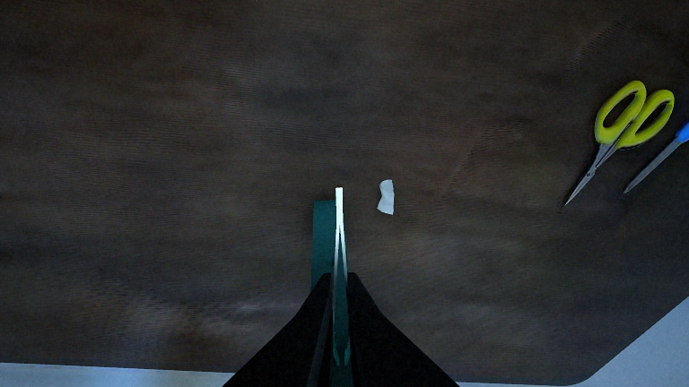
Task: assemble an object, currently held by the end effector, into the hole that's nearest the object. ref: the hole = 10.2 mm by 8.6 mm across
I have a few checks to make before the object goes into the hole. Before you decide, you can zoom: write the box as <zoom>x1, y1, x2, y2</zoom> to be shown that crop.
<zoom>300, 287, 400, 387</zoom>
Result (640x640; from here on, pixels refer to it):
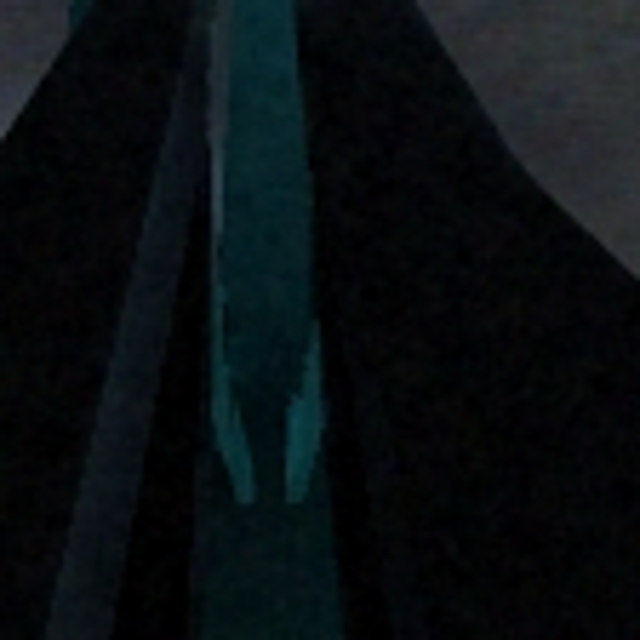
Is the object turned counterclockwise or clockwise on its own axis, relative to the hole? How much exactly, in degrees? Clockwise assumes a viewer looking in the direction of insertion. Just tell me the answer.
1.6 degrees clockwise
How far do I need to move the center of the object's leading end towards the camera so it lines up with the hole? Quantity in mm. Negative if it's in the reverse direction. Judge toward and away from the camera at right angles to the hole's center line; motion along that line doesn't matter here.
-10
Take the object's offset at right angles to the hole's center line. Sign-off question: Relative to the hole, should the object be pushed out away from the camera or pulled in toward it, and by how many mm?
Out away from the camera, 10 mm
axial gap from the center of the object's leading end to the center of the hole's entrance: 7 mm
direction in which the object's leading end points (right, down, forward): [0.01, 0.91, 0.42]
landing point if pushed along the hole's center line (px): (270, 541)
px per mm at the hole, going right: 13.6
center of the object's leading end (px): (270, 485)
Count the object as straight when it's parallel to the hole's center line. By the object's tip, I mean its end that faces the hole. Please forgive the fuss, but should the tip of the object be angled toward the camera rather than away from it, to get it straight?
No
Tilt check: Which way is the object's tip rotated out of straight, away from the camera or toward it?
The tip is rotated 8.4° toward the camera.
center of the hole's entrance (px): (224, 393)
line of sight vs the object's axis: 35.4 degrees
